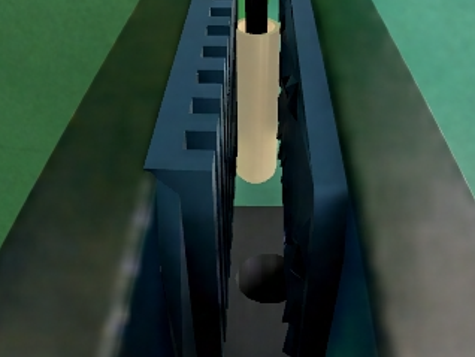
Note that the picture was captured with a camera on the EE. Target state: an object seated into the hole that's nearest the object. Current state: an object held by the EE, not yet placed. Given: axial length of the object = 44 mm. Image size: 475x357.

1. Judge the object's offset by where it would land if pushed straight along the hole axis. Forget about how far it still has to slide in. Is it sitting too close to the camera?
Yes
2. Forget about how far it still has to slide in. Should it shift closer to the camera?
No
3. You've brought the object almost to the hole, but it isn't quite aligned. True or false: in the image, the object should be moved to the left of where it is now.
False
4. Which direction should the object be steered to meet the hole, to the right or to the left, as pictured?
It should be steered to the right.
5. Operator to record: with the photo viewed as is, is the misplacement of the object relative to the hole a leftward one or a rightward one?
Leftward
